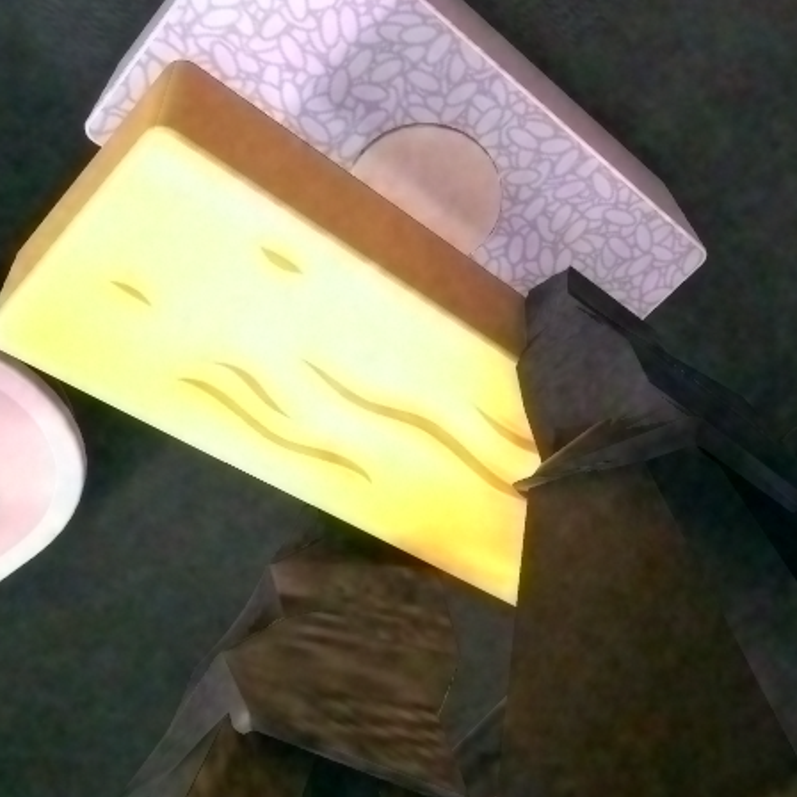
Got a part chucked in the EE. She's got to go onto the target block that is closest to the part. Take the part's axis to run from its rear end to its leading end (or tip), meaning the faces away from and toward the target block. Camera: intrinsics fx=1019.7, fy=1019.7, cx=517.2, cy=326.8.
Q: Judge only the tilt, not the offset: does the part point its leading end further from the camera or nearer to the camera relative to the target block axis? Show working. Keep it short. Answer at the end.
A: Leading end at x=452, y=382
10 mm back along its center line: x=455, y=461
If it were straight, that would be at x=462, y=448
The difference has a component of 12.3 px further from the camera
At about 8.75 px/mm, that's 12.3 / 8.75 = 1.4 mm
Its rear end leans asin(1.4 / 10) = 8° that way, so its leading end points nearer to the camera
Final answer: Nearer

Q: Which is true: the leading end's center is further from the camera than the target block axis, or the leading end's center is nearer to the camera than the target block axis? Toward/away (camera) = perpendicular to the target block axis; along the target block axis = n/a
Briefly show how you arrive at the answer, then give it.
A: Leading end at x=452, y=382, target block at x=424, y=200
Gap along the axis ≈ 31.9 mm
Pushed straight on, it lands at x=428, y=230
Its miss has a component of 30.7 px further from the camera
Scale that way ≈ 7.46 px/mm
Offset = 30.7 / 7.46 = 4.1 mm
Final answer: Further

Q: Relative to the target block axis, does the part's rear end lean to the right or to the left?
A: Left

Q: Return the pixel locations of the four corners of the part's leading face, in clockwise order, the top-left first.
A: x=180, y=44, x=788, y=478, x=616, y=585, x=12, y=256

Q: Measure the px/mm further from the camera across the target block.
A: 7.6

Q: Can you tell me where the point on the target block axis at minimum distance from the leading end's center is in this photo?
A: x=448, y=347
